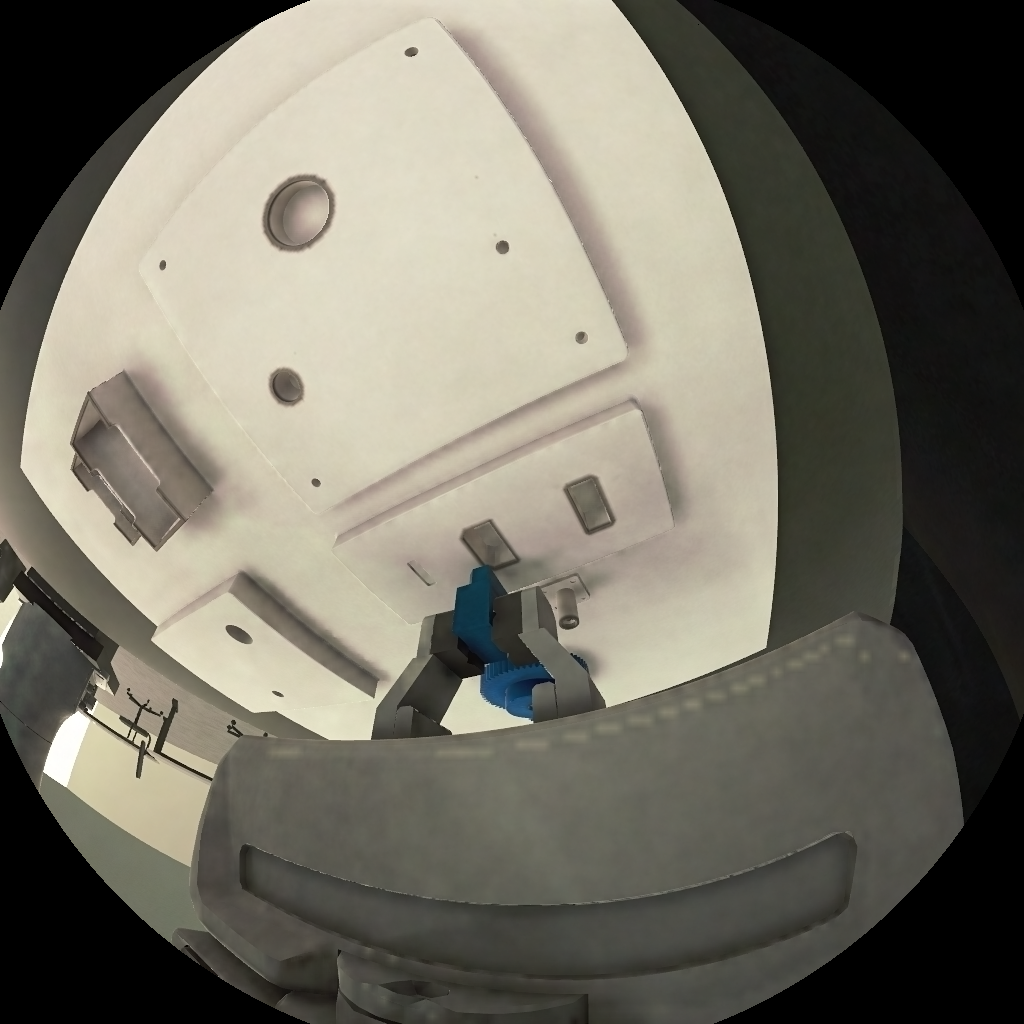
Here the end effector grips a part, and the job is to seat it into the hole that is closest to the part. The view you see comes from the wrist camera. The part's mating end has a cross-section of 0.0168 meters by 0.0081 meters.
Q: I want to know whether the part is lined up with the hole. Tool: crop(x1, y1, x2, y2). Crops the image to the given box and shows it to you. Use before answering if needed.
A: crop(390, 480, 590, 680)
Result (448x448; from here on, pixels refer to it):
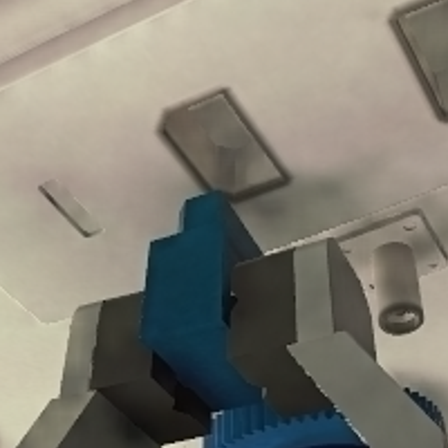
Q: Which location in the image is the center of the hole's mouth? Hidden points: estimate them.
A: (221, 152)
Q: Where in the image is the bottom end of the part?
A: (220, 230)
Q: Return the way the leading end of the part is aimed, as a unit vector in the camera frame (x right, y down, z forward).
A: [-0.01, -0.61, 0.80]
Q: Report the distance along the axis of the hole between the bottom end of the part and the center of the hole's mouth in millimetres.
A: 6.5 mm
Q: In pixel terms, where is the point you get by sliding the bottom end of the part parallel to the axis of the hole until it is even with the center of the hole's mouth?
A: (221, 200)
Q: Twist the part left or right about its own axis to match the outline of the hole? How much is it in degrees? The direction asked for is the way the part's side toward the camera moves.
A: left, 4°
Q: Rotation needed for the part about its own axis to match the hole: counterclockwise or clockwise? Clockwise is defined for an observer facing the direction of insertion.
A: counterclockwise
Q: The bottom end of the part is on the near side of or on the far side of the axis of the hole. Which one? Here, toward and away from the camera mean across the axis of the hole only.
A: far side
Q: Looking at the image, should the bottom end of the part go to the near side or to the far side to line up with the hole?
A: near side
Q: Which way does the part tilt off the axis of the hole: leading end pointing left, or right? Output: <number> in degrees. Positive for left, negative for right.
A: -1
